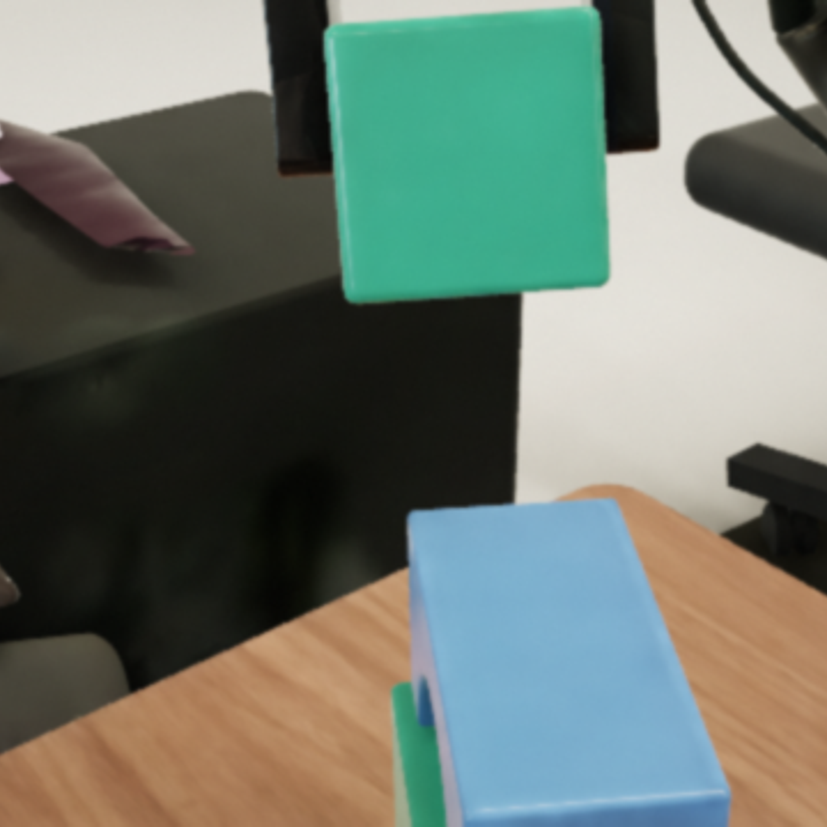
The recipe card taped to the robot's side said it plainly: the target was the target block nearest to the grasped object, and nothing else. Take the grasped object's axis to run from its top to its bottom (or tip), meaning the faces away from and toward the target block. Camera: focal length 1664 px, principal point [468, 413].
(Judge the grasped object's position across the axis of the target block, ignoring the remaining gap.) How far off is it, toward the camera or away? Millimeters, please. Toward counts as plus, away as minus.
-29.3 mm
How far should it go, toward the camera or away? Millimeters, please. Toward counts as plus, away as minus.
+29.3 mm
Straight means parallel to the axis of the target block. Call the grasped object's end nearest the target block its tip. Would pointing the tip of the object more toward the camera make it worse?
Yes
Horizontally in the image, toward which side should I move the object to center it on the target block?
The right.
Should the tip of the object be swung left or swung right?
It should be swung left.
